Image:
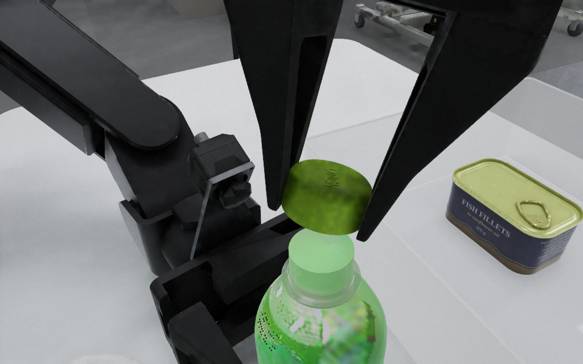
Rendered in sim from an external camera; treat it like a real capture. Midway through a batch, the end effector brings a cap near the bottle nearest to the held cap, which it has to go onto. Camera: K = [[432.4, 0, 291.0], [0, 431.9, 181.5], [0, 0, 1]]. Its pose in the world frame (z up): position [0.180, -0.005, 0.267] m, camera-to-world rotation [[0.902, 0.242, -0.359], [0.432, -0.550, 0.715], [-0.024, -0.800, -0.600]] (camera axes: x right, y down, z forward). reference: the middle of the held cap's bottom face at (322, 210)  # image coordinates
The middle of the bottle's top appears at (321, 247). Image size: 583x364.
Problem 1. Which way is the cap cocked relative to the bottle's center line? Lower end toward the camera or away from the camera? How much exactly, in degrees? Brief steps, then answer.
If it were straight, the cap would be seen about 49° from end-on
It's seen about 60° from end-on
Its upper end leans 60 - 49 = 11° away from the camera, so its lower end points toward the camera
Final answer: Toward, 11°
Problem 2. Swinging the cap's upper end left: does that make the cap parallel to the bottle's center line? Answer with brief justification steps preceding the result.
Lower end at (322, 210)
10 mm back along its center line: (329, 186)
If it were straight, that would be at (323, 188)
The difference has a component of 6.3 px right
At about 2.87 px/mm, that's 6.3 / 2.87 = 2.2 mm
Its upper end leans asin(2.2 / 10) = 13° that way, so its lower end points left
Final answer: Yes
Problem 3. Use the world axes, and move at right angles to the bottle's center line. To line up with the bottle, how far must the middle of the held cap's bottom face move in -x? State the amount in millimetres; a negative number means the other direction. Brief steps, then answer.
Move right ≈ -0.1 mm, along [0.93, 0.37, 0.00]
Move away from the camera ≈ 0.4 mm, along [-0.37, 0.93, 0.00]
x: -0.1 × 0.93 + 0.4 × -0.37 = -0.2 mm
Final answer: 0.2
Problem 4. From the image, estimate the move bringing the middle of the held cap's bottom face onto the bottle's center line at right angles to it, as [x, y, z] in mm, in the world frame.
[-0.2, 0.3, 0.0]
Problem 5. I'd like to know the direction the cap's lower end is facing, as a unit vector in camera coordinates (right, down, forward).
[-0.21, 0.87, 0.45]
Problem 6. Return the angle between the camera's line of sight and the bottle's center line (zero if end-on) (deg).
44°
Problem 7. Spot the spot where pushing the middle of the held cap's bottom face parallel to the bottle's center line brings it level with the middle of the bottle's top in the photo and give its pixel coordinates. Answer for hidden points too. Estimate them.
(321, 248)
